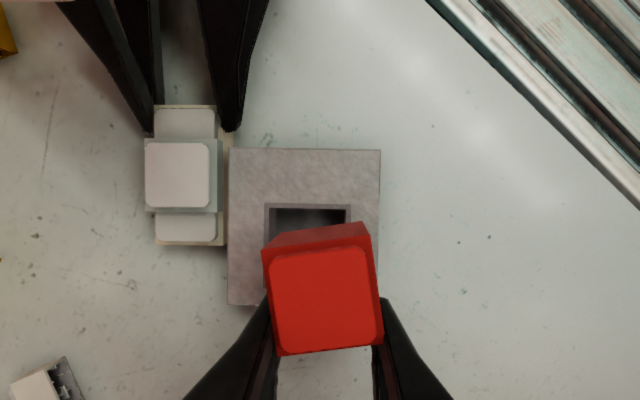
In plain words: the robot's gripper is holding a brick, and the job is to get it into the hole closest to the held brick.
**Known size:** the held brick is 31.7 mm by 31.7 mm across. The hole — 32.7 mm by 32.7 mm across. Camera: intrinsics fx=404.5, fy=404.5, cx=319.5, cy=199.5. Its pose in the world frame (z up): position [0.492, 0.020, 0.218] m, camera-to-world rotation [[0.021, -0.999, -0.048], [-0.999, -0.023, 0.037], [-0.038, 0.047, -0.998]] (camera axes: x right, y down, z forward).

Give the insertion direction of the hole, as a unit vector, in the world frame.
[0.00, 0.00, -1.00]
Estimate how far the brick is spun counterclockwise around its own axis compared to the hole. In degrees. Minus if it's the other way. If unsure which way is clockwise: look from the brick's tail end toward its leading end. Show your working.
Across its leading end, its midline runs from [286, 273] to [368, 261]
Matched to the hole, that would run from [285, 266] to [369, 269]
So it's rolled about 10° counterclockwise
Final answer: 10
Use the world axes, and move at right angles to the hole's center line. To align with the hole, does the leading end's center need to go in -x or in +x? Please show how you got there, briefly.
Move right ≈ -9.2 mm, along [0.02, -1.00, 0.00]
Move down in the image ≈ -4.8 mm, along [-1.00, -0.02, 0.00]
x: -9.2 × 0.02 + -4.8 × -1.0 = 4.6 mm
Final answer: +x
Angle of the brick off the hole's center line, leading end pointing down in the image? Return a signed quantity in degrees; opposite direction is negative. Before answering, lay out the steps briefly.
Leading end at [327, 267]
30 mm back along its center line: [324, 289]
If it were straight, that would be at [325, 288]
The difference has a component of 0.4 px down in the image
At about 3.24 px/mm, that's 0.4 / 3.24 = 0.1 mm
Its tail end leans asin(0.1 / 30) = 0° that way
Final answer: 0
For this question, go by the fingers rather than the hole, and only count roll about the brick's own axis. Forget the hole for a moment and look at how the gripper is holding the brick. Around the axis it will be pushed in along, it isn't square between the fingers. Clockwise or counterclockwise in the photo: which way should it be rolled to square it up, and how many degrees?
clockwise, 10 degrees
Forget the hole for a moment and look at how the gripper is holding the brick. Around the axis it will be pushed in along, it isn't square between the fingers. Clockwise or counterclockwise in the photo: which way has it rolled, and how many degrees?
counterclockwise, 10 degrees
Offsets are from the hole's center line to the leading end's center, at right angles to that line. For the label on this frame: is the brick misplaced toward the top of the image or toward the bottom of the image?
Bottom
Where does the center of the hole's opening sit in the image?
[306, 246]
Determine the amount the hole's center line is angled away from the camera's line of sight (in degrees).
10 degrees
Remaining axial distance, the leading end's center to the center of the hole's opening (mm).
Hard to tell when looking along the axis: probably 8 to 26 mm. A side view would settle it.
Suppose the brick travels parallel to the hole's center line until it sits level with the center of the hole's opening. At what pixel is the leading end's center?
[328, 258]
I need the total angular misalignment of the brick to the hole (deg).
1 degree
